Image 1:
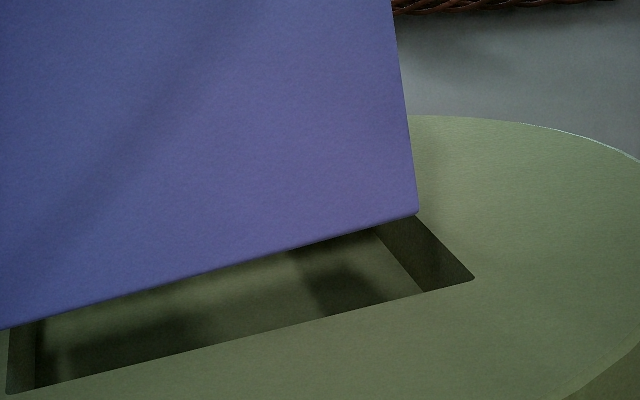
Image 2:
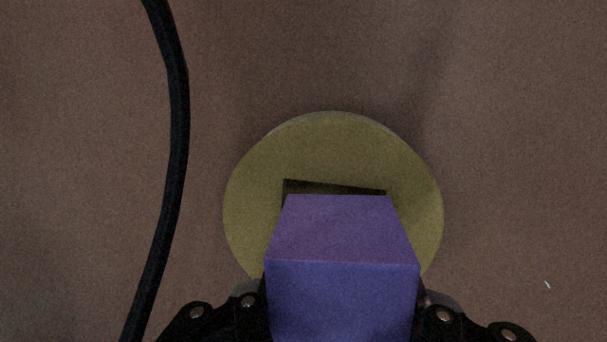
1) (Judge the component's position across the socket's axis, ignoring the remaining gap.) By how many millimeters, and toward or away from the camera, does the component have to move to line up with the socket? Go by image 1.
0.8 mm away from the camera.
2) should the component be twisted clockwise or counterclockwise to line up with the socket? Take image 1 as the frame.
clockwise
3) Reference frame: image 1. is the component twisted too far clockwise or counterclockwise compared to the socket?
counterclockwise
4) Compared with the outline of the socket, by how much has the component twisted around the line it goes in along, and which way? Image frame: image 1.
Anticlockwise, 7°.
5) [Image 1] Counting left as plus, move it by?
-5.5 mm
